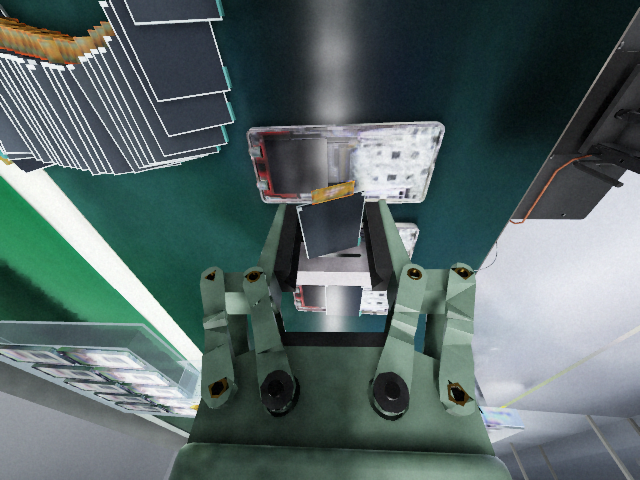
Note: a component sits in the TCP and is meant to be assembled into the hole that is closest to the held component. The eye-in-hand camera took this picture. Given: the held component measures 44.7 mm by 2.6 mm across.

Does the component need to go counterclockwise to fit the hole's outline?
No
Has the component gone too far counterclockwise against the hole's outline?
Yes
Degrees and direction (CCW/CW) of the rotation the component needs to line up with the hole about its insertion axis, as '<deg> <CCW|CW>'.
18 CW
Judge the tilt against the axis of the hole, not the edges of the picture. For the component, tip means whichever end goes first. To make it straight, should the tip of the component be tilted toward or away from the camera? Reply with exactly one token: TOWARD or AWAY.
AWAY
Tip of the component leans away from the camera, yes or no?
No
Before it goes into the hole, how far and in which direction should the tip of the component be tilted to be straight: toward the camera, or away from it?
9° away from the camera
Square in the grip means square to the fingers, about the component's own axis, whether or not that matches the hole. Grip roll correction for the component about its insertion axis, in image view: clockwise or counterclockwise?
clockwise
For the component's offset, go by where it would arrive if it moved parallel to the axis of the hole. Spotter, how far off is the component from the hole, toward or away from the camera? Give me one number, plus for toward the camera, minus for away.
-2.5 mm
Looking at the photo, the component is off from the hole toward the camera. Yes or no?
No
